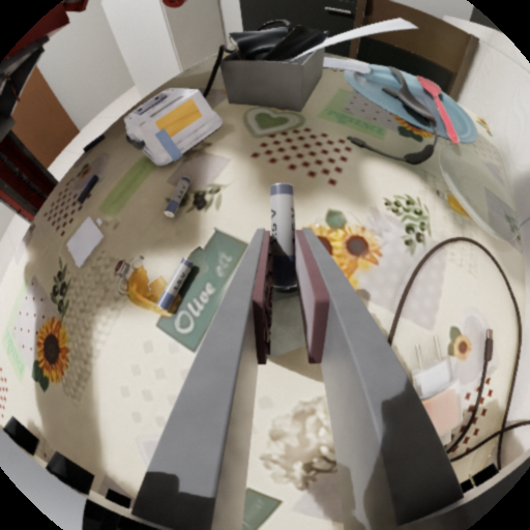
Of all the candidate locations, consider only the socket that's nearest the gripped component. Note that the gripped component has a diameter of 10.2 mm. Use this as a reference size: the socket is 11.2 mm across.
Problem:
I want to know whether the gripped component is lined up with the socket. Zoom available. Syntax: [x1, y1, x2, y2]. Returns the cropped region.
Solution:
[220, 200, 340, 320]
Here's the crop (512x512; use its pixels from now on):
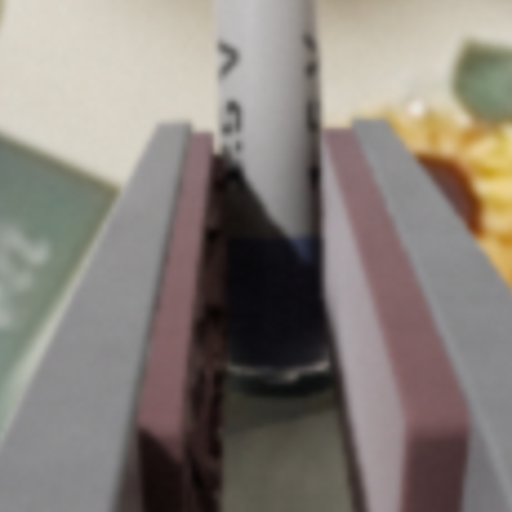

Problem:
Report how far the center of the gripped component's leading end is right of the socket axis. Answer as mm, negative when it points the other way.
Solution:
-0.2

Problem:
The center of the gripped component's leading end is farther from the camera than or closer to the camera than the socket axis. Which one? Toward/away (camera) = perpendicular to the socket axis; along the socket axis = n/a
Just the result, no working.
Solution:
Closer

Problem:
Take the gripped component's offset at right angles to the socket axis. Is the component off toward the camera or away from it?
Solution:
toward

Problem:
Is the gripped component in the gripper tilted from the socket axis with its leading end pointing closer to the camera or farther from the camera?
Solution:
Closer

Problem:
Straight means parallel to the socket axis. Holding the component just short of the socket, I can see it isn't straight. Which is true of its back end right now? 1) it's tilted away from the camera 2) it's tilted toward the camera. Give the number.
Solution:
1
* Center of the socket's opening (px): (280, 381)
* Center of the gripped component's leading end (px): (278, 379)
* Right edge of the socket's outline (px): (335, 380)
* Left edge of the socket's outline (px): (225, 382)
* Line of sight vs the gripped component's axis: 81°
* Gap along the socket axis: 1.2 mm
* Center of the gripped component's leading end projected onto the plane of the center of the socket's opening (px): (278, 391)
